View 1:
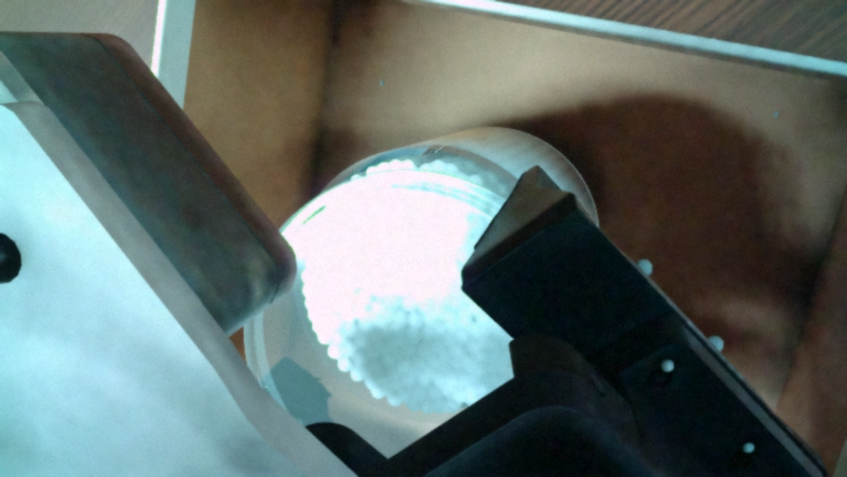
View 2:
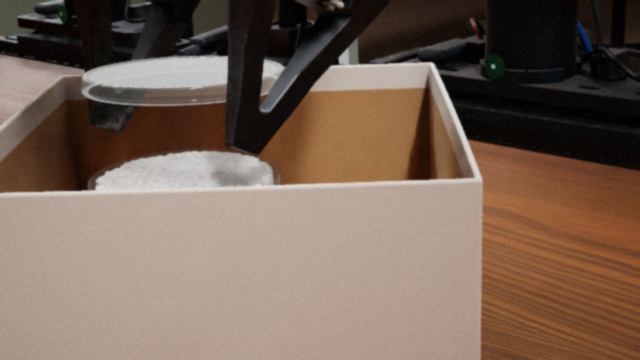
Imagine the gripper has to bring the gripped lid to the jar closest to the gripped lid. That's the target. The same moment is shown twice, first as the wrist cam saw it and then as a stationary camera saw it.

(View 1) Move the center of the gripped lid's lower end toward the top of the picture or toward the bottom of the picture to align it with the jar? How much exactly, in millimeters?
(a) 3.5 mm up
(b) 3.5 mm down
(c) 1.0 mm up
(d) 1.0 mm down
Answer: a
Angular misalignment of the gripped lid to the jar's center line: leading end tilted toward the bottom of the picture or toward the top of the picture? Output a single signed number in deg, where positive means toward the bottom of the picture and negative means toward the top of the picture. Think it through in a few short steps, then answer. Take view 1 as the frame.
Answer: Leading end at (415, 346)
10 mm back along its center line: (402, 362)
If it were straight, that would be at (399, 360)
The difference has a component of 1.1 px toward the bottom of the picture
At about 4.41 px/mm, that's 1.1 / 4.41 = 0.2 mm
Its back end leans asin(0.2 / 10) = 1° that way, so its leading end points toward the top of the picture
Answer: -1
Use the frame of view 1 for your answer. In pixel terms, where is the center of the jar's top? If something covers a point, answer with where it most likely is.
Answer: (419, 289)
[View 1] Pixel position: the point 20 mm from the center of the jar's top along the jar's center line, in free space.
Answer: (393, 310)
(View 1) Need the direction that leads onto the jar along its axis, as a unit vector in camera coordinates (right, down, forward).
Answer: [0.32, -0.20, 0.93]
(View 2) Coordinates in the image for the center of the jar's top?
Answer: (184, 175)
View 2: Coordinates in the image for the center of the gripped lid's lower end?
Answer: (185, 86)
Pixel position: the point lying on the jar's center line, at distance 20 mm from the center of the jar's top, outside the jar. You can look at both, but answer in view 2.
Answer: (180, 126)
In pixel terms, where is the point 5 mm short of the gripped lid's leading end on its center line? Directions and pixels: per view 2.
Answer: (184, 73)
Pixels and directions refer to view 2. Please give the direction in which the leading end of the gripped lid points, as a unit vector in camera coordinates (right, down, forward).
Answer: [0.02, 0.97, 0.26]
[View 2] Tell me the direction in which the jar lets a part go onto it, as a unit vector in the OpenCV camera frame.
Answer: [0.04, 0.95, 0.31]
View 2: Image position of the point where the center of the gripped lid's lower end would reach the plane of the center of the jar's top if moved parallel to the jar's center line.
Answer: (191, 167)
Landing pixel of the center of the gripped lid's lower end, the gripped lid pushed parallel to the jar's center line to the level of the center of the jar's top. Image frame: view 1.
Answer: (457, 306)
